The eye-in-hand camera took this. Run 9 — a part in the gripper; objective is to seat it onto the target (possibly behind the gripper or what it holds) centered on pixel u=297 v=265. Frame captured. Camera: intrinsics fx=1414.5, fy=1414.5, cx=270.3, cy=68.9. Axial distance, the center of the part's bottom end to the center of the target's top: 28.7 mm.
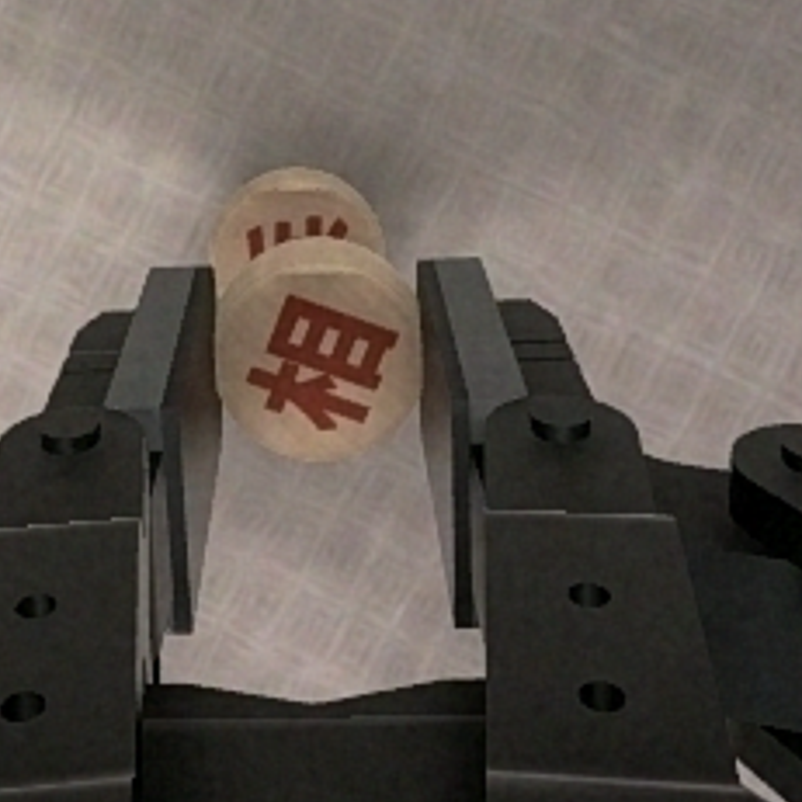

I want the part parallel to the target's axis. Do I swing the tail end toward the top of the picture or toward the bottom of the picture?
Up
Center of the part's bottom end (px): (318, 328)
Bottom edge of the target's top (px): (296, 348)
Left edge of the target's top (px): (211, 265)
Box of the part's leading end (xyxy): [218, 232, 419, 421]
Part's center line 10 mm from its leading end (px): (319, 365)
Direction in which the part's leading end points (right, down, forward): [0.03, -0.22, 0.98]
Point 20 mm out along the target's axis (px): (297, 307)
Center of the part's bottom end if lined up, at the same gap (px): (297, 328)
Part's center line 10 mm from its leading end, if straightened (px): (320, 356)
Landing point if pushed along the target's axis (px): (315, 265)
